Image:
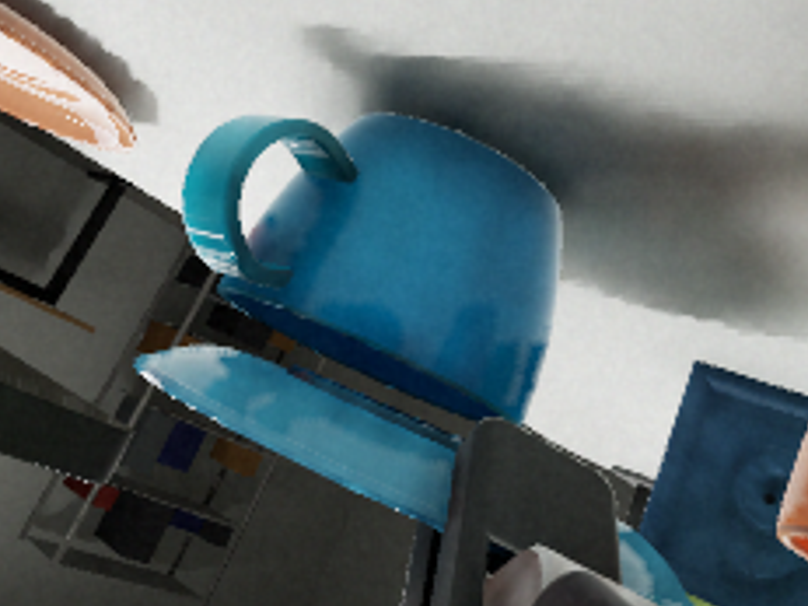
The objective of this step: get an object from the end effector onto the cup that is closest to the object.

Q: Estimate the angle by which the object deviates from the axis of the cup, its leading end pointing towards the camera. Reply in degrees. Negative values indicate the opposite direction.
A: 3.7
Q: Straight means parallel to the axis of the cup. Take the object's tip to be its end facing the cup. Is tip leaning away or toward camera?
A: toward
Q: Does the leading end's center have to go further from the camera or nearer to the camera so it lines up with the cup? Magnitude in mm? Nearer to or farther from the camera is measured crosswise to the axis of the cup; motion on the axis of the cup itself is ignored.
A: Unclear from this view: somewhere between 9 mm nearer and 18 mm further. I'd look again from closer, or from another side.
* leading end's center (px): (431, 426)
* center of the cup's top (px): (366, 363)
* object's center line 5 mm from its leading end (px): (419, 454)
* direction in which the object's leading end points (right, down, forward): [0.39, -0.88, 0.28]
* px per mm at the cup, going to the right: 5.6
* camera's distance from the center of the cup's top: 16.7 cm
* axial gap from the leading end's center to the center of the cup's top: 5 mm
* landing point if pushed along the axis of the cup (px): (444, 397)
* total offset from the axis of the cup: 15 mm
